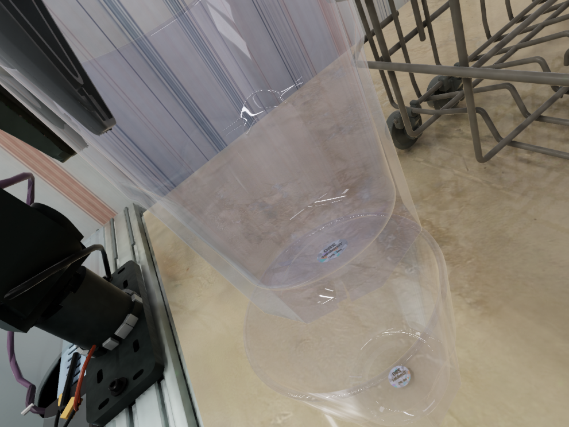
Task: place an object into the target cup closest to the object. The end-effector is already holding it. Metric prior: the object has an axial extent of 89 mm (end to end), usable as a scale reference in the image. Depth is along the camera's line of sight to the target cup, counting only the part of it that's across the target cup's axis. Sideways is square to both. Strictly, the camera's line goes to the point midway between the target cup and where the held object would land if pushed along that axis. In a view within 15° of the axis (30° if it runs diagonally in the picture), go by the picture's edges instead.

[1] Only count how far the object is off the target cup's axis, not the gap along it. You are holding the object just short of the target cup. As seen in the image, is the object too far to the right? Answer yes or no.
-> Yes
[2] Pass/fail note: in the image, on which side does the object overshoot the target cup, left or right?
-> Right
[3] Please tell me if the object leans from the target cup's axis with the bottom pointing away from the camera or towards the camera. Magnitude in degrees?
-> 14.7° towards
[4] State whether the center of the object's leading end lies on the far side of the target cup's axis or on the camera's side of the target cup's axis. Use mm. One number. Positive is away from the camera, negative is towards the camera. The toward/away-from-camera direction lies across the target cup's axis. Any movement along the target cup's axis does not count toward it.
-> 1.7
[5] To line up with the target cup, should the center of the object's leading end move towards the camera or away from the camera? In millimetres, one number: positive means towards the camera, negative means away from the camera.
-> 1.7
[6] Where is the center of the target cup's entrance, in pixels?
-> [333, 290]
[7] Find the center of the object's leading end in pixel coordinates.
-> [336, 257]
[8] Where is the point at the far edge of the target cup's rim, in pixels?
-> [299, 239]
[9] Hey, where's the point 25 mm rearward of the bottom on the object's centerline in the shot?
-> [298, 199]
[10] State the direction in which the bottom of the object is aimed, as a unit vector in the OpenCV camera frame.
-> [0.50, 0.72, 0.48]
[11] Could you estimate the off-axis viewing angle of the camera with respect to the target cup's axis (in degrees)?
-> 44.3
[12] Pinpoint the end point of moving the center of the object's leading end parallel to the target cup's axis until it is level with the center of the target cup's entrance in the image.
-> [348, 275]
